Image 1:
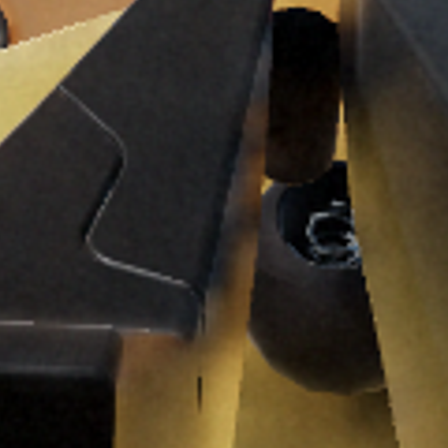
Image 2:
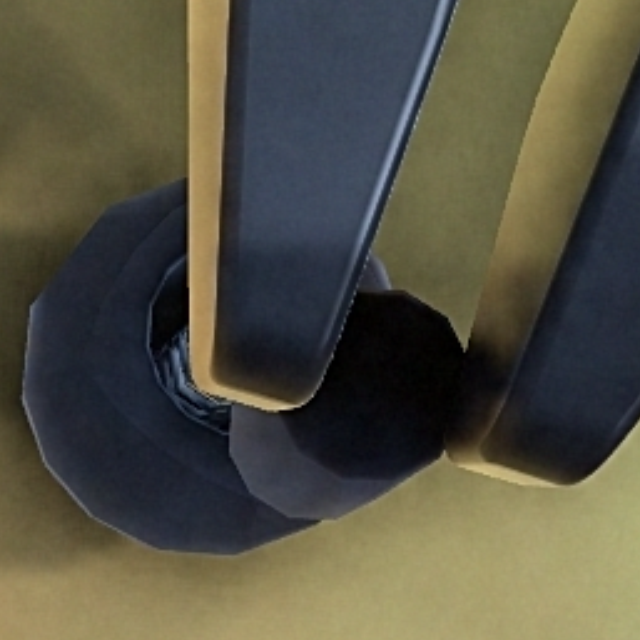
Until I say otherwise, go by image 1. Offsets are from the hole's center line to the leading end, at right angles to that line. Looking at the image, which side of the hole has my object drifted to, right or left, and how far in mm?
Left, 3.6 mm
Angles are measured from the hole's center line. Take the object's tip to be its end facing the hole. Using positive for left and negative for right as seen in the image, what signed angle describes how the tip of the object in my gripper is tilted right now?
5.6°
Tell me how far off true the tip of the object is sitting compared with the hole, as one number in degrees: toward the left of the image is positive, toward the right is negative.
5.6°
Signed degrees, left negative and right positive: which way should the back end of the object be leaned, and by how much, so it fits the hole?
-5.6°
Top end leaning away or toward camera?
away
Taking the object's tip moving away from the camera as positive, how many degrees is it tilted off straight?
-3.4°
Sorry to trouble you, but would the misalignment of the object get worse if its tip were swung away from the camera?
No
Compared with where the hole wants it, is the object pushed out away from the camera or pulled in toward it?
Pushed out
